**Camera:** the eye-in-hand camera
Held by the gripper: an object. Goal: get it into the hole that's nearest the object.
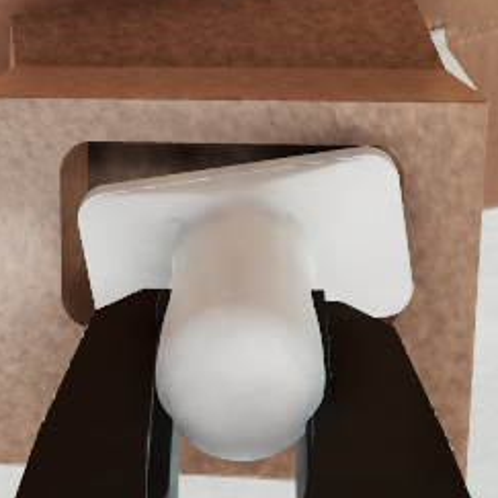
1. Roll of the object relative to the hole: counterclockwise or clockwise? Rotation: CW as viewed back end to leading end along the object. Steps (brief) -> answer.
Across its leading end, its midline runs from (92, 264) to (402, 221)
Matched to the hole, that would run from (89, 239) to (403, 247)
So it's rolled about 10° counterclockwise
Final answer: Counterclockwise

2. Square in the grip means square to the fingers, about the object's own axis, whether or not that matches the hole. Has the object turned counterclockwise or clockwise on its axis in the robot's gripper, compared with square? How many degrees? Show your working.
Across its leading end, its midline runs from (92, 264) to (402, 221)
Square in the fingers, that would run from (89, 238) to (403, 248)
So it's rolled about 10° counterclockwise
Final answer: 10° counterclockwise

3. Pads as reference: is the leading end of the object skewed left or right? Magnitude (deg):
1° right

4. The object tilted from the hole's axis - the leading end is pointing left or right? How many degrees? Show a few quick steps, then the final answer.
Leading end at (243, 243)
50 mm back along its center line: (239, 391)
If it were straight, that would be at (239, 355)
The difference has a component of 0.1 px right
At about 8.82 px/mm, that's 0.1 / 8.82 = 0.0 mm
Its back end leans asin(0.0 / 50) = 0° that way
Final answer: 0°

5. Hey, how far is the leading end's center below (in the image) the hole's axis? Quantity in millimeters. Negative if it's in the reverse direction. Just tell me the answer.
0.1

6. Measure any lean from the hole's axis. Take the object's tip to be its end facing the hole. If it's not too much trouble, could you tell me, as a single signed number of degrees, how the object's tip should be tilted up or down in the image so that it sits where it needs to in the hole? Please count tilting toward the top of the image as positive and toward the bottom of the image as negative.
-5°

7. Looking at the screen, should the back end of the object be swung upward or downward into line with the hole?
upward
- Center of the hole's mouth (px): (227, 239)
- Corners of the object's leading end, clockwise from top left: (76, 187), (391, 140), (412, 300), (107, 338)
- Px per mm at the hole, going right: 6.4
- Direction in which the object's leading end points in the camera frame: [0.13, -0.28, 0.95]

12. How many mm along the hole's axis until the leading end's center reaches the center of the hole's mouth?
Can't tell exactly from nearly end-on: probably 0 to 14 mm. A side view would help.
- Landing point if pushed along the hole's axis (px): (243, 241)
